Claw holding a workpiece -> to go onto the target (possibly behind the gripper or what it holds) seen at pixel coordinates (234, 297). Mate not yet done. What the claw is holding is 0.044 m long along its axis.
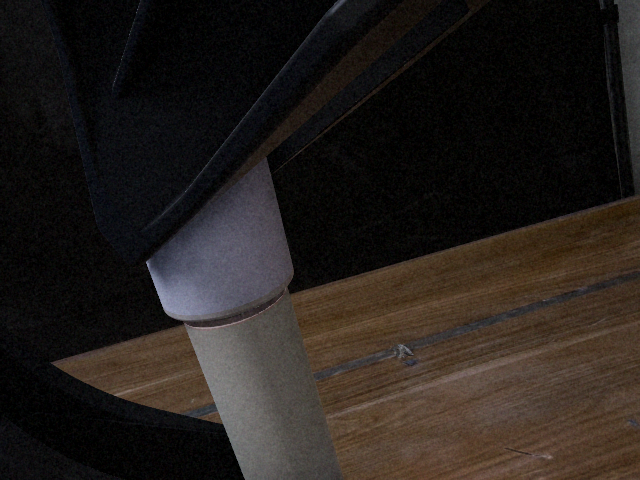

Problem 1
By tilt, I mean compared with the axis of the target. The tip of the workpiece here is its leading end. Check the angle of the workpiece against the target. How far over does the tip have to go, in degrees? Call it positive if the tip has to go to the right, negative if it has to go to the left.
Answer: +2°

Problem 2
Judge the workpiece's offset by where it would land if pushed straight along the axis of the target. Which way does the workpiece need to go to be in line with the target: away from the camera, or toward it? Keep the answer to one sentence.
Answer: It needs to go toward the camera.

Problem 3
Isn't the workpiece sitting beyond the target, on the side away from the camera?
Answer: Yes

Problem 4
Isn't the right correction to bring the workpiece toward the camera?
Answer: Yes
